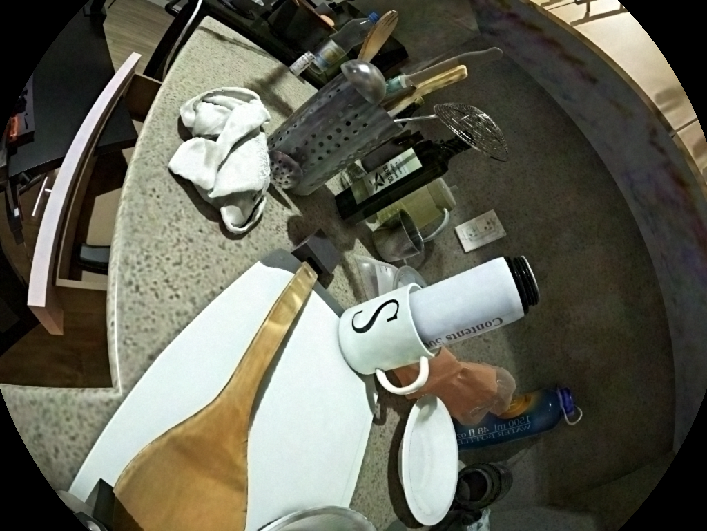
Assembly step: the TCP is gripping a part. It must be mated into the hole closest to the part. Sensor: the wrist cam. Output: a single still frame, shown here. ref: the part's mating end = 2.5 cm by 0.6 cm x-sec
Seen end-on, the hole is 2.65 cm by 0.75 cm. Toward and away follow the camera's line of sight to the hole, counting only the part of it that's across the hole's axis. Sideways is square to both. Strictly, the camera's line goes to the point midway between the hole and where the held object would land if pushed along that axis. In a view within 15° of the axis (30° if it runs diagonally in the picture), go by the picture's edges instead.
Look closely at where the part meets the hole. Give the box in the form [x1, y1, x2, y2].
[250, 230, 350, 330]
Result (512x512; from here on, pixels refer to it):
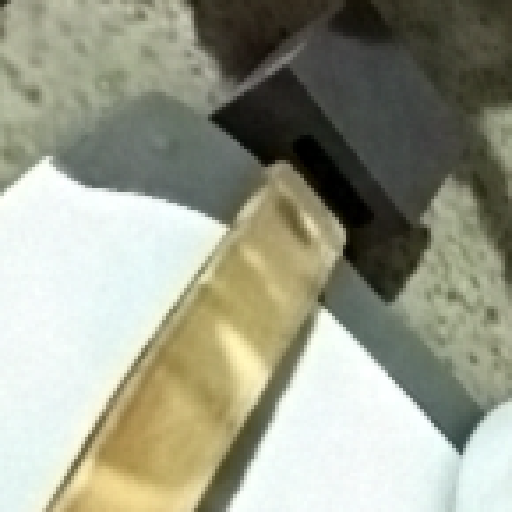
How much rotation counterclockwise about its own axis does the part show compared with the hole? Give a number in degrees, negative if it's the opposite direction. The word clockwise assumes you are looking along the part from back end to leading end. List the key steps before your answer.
Across its leading end, its midline runs from (278, 164) to (338, 236)
Matched to the hole, that would run from (279, 163) to (337, 237)
So it's rolled about 2° counterclockwise
So: 2
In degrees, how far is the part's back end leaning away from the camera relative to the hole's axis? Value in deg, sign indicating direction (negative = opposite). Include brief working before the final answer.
Leading end at (308, 200)
50 mm back along its center line: (252, 295)
If it were straight, that would be at (211, 326)
The difference has a component of 43.5 px closer to the camera
At about 3.47 px/mm, that's 43.5 / 3.47 = 12.5 mm
Its back end leans asin(12.5 / 50) = 14° that way, so its leading end points farther from the camera
So: -14
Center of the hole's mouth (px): (332, 181)
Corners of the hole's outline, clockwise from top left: (288, 145), (309, 131), (376, 217), (355, 229)
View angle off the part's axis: 26°
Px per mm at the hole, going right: 4.2
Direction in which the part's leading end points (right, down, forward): [0.07, -0.36, 0.93]
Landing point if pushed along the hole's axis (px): (330, 173)
